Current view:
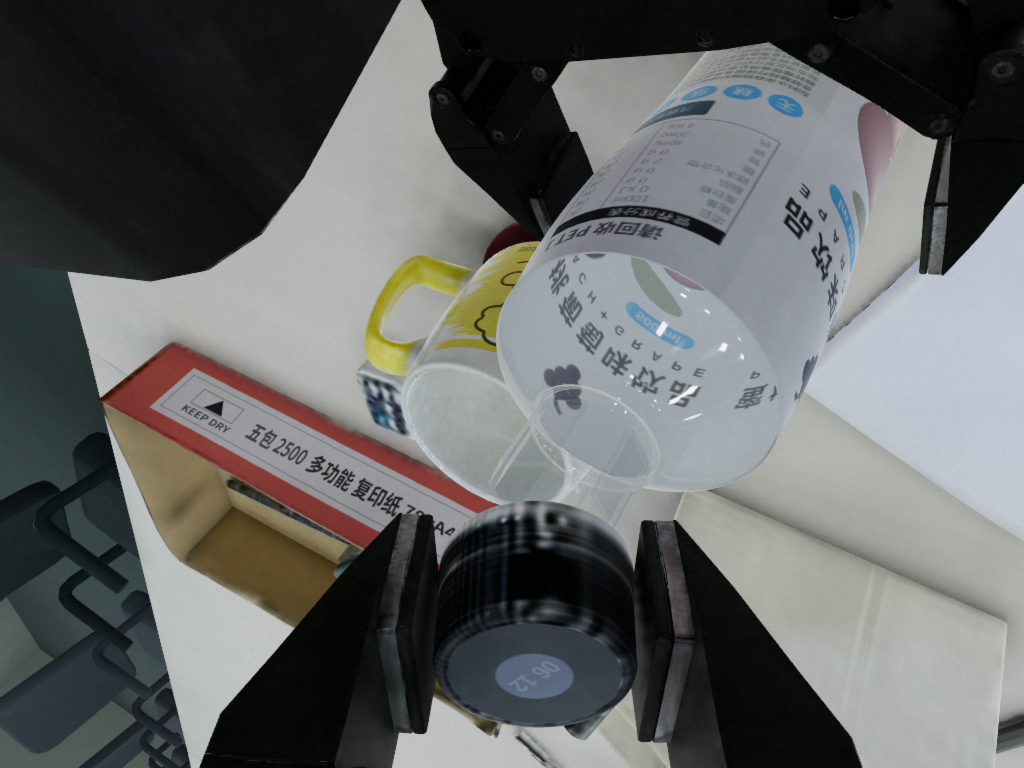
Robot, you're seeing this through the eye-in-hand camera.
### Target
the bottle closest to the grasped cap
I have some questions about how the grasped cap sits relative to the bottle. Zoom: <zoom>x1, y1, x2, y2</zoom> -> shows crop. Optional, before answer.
<zoom>380, 410, 730, 760</zoom>
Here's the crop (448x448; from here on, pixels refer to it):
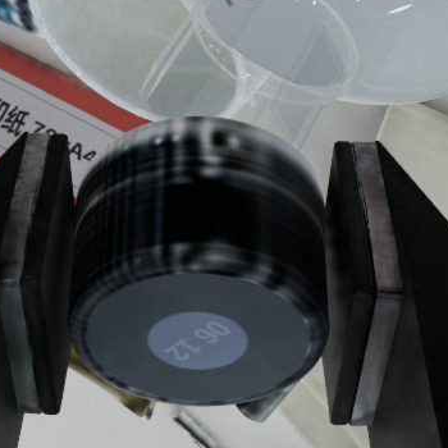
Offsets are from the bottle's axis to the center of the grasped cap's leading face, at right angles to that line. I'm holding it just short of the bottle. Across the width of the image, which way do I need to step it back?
To the left.
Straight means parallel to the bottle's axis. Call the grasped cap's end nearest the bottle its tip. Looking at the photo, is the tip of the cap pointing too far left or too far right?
It's pointing too far left.
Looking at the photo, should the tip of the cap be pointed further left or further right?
It should be pointed further right.
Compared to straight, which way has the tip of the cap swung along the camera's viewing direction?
Away from the camera
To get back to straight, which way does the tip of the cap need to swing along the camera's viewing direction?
Toward the camera
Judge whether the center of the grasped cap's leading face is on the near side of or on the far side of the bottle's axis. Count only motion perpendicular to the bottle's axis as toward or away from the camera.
Near side
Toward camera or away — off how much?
5.4 mm toward the camera.
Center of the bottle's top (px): (217, 127)
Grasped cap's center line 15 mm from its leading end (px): (197, 301)
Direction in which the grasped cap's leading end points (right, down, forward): [0.04, -0.61, 0.80]
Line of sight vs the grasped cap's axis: 50°
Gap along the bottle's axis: 14.2 mm
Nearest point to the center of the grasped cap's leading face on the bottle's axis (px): (170, 205)
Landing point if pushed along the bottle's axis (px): (246, 120)
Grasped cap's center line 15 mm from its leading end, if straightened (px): (142, 297)
